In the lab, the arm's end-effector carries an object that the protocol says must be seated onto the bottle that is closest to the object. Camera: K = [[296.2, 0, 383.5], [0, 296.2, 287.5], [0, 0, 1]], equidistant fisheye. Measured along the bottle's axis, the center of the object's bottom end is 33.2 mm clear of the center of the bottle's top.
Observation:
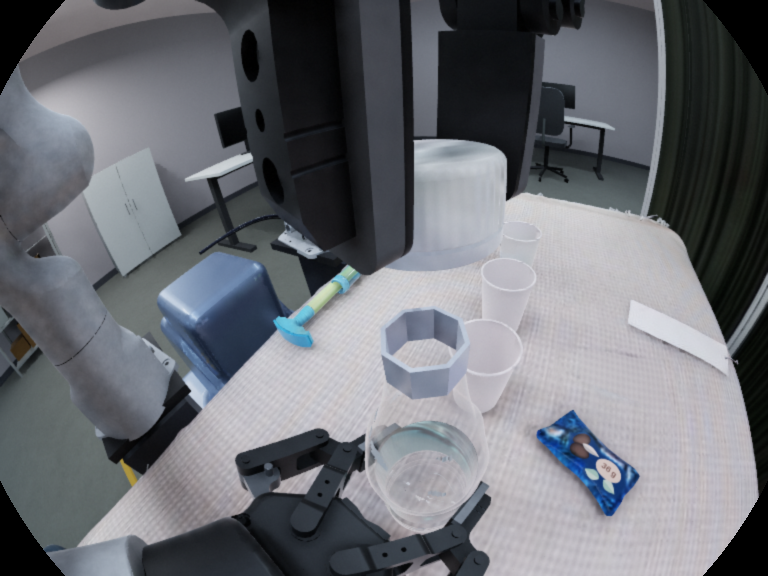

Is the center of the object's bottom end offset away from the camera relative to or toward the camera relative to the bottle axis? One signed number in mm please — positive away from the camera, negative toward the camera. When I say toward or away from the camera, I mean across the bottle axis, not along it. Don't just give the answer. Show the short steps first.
Lower end at [426, 230], bottle at [423, 335]
Gap along the axis ≈ 33.2 mm
Pushed straight on, it lands at [430, 340]
Its miss has a component of 5.2 px toward the camera
Scale that way ≈ 2.63 px/mm
Offset = 5.2 / 2.63 = 2.0 mm
Final answer: -2.0
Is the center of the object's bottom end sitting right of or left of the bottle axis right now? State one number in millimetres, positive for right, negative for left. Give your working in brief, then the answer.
Lower end at [426, 230], bottle at [423, 335]
Gap along the axis ≈ 33.2 mm
Pushed straight on, it lands at [430, 340]
Its miss has a component of 7.0 px right
Scale that way ≈ 3.59 px/mm
Offset = 7.0 / 3.59 = 1.9 mm
Final answer: 1.9
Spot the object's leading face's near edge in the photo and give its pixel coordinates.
[430, 271]
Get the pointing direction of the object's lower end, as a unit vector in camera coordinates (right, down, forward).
[0.12, 0.81, 0.58]
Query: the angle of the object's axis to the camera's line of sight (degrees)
65°
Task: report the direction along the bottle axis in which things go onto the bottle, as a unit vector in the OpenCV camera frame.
[0.12, 0.79, 0.60]
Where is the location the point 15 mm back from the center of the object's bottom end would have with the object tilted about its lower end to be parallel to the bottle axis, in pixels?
[421, 160]
